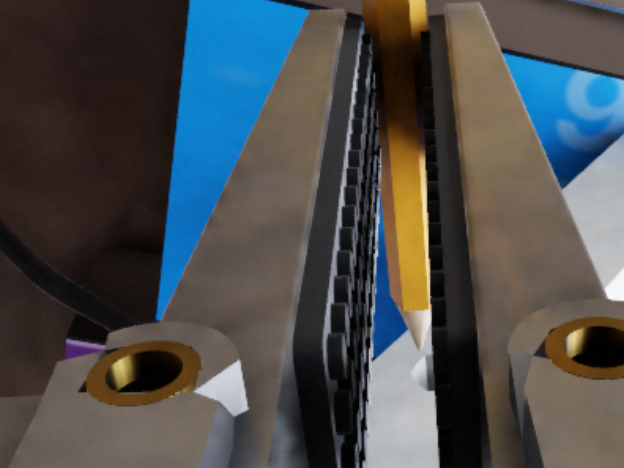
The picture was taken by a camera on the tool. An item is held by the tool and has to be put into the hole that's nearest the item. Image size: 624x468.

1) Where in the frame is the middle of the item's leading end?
x=419, y=349
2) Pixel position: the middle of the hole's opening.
x=442, y=372
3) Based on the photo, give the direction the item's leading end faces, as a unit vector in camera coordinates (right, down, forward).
[0.02, 0.69, 0.72]
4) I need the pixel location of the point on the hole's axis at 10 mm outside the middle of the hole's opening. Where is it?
x=439, y=321
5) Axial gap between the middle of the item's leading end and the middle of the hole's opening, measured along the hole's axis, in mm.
2.1 mm
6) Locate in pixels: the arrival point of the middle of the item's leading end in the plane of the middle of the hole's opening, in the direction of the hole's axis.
x=420, y=359
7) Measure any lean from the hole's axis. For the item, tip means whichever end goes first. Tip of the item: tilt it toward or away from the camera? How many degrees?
Toward, 9°
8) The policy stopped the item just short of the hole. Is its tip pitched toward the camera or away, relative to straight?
Its tip is pitched away from the camera.
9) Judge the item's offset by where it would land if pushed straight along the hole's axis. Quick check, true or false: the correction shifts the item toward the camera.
True
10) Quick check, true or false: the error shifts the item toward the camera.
False
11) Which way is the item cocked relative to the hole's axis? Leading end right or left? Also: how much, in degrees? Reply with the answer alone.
0°
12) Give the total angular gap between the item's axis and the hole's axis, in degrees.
9°
